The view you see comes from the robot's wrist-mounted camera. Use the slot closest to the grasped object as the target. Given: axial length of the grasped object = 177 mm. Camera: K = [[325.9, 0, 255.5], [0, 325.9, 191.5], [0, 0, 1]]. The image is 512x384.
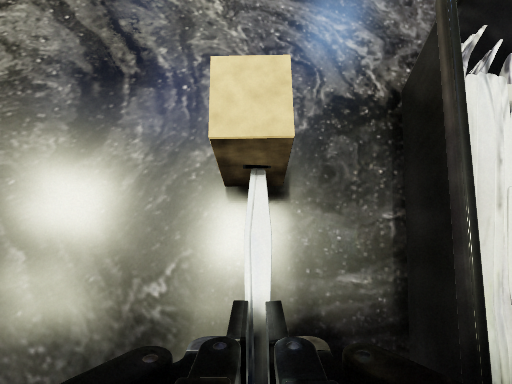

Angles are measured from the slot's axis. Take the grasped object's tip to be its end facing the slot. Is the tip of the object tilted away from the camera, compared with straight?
Yes
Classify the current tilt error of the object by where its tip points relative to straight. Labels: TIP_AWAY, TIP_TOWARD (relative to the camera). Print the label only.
TIP_AWAY
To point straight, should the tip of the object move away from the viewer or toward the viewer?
toward
